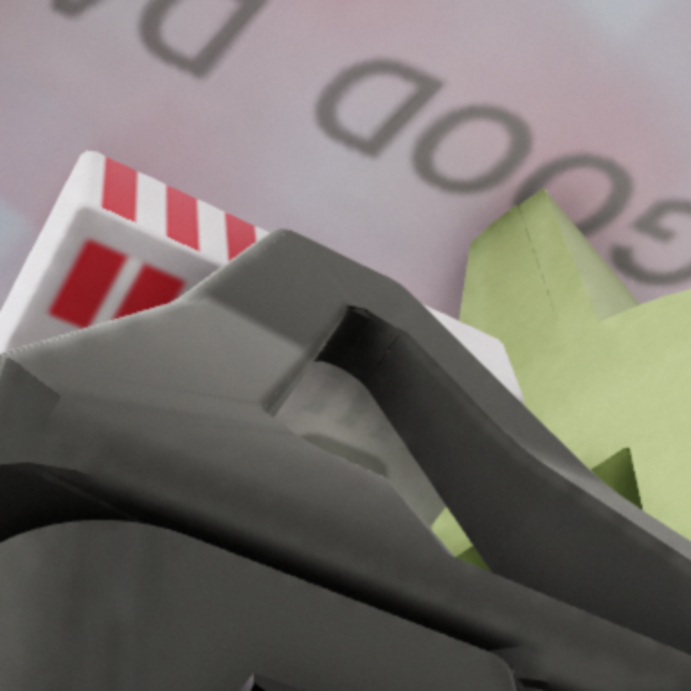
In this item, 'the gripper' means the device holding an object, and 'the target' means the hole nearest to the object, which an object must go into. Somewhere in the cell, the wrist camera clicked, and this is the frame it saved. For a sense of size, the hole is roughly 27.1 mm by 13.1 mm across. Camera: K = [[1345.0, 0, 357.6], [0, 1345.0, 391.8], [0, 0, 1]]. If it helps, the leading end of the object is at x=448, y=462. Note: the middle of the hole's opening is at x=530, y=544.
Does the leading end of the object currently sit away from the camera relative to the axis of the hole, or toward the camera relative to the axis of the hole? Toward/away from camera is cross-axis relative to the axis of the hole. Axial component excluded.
Toward
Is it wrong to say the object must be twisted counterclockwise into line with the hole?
Yes
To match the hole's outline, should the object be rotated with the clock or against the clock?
with
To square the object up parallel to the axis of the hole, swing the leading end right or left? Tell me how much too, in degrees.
Left, 21.4°
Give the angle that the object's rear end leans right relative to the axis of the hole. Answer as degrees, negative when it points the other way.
-21.4
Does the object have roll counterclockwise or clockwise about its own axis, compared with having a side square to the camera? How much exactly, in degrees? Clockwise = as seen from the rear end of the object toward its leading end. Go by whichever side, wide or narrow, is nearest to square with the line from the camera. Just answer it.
Clockwise, 29.6°
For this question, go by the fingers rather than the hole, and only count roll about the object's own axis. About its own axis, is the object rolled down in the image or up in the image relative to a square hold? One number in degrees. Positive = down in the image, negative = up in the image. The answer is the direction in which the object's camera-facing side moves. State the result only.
-1.0
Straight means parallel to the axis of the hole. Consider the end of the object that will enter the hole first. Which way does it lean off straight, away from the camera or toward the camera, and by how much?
Away from the camera, 5.1°
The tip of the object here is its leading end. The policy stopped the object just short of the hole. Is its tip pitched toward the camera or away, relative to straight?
Its tip is pitched away from the camera.
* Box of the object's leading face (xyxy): [378, 340, 530, 581]
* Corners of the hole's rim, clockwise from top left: x=432, y=571, x=629, y=444, x=643, y=513, x=429, y=645
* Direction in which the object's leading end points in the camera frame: [0.85, 0.36, 0.38]
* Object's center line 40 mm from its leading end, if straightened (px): x=176, y=173
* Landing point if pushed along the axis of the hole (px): x=530, y=548
